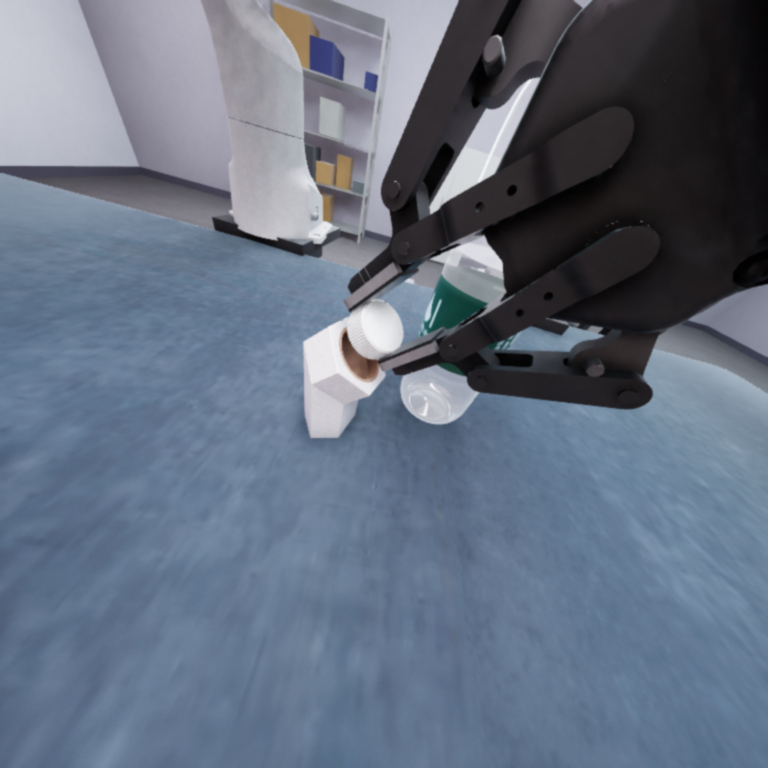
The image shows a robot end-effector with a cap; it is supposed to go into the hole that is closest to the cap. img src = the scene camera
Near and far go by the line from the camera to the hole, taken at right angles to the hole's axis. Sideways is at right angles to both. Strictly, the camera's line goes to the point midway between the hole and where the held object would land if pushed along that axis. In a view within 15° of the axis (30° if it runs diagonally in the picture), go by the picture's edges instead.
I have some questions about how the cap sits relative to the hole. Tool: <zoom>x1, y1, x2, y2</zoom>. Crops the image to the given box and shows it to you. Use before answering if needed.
<zoom>270, 260, 410, 400</zoom>
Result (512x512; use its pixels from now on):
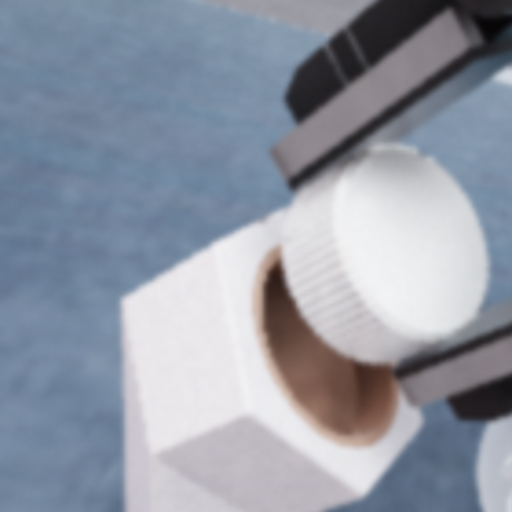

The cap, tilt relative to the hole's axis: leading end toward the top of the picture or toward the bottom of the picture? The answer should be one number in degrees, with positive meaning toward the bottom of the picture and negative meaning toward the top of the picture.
0

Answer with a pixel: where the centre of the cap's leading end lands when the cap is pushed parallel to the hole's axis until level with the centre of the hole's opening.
(309, 297)

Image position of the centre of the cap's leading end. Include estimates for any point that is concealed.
(363, 270)

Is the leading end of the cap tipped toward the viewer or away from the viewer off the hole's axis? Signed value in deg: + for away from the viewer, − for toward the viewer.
16

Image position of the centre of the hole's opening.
(332, 344)

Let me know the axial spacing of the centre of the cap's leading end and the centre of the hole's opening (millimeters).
12 mm

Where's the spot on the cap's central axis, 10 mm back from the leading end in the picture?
(403, 249)

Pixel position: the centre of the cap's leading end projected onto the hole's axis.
(387, 319)

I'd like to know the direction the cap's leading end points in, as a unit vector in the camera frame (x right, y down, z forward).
[-0.65, 0.15, 0.74]

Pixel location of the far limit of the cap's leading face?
(423, 243)

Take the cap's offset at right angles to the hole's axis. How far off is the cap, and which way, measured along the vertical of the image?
9 mm toward the top

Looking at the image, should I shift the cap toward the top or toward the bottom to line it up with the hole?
Shift it toward the bottom of the image.
